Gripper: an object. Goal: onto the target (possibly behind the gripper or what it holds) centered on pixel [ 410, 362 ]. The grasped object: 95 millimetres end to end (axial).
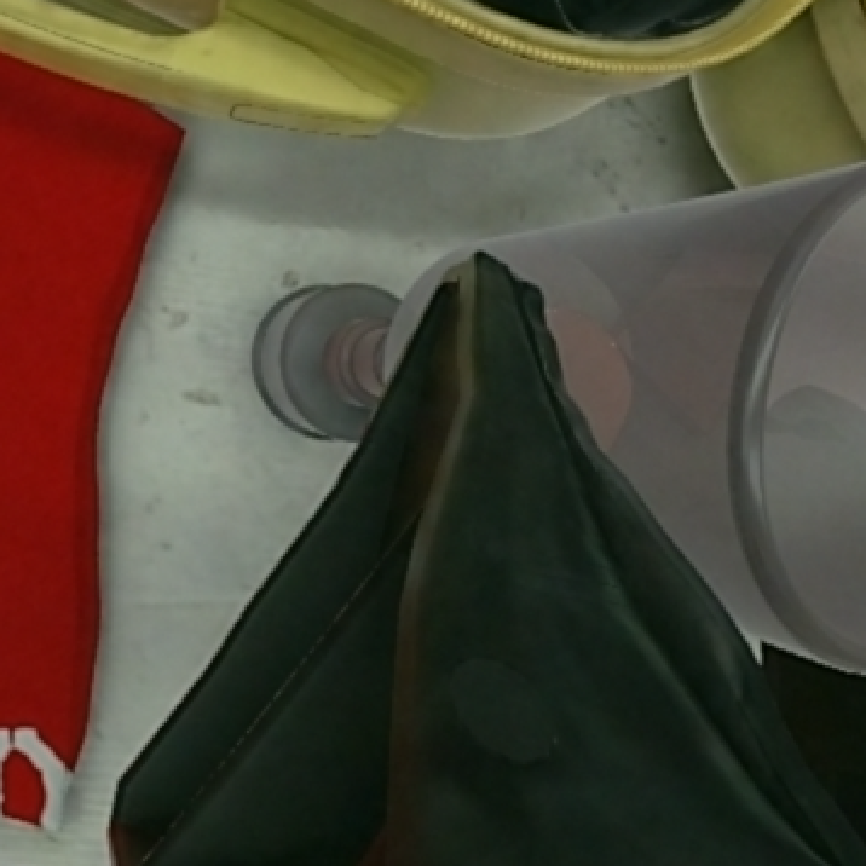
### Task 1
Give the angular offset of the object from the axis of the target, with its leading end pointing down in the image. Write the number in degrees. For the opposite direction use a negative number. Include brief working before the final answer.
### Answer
Leading end at (516, 371)
50 mm back along its center line: (673, 394)
If it were straight, that would be at (677, 365)
The difference has a component of 28.6 px down in the image
At about 7.45 px/mm, that's 28.6 / 7.45 = 3.8 mm
Its back end leans asin(3.8 / 50) = 4° that way, so its leading end points up in the image
Final answer: -4
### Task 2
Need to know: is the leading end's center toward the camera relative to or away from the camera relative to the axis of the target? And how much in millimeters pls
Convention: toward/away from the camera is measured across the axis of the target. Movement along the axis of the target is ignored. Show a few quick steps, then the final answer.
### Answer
Leading end at (516, 371), target at (410, 362)
Gap along the axis ≈ 31.2 mm
Pushed straight on, it lands at (455, 371)
Its miss has a component of 44.6 px away from the camera
Scale that way ≈ 4.42 px/mm
Offset = 44.6 / 4.42 = 10.1 mm
Final answer: Away, 10.1 mm
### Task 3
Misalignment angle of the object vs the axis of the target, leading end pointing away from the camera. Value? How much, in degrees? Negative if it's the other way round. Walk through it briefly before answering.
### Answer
Leading end at (516, 371)
50 mm back along its center line: (673, 394)
If it were straight, that would be at (677, 365)
The difference has a component of 5.8 px toward the camera
At about 6.22 px/mm, that's 5.8 / 6.22 = 0.9 mm
Its back end leans asin(0.9 / 50) = 1° that way, so its leading end points away from the camera
Final answer: +1
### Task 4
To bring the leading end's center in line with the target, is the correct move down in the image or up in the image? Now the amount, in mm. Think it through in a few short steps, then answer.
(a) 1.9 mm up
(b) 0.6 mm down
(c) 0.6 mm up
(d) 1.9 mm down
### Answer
Leading end at (516, 371), target at (410, 362)
Gap along the axis ≈ 31.2 mm
Pushed straight on, it lands at (455, 371)
Its miss has a component of 9.0 px down in the image
Scale that way ≈ 4.65 px/mm
Offset = 9.0 / 4.65 = 1.9 mm
Final answer: a
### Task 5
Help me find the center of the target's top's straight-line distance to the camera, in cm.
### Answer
18.2 cm
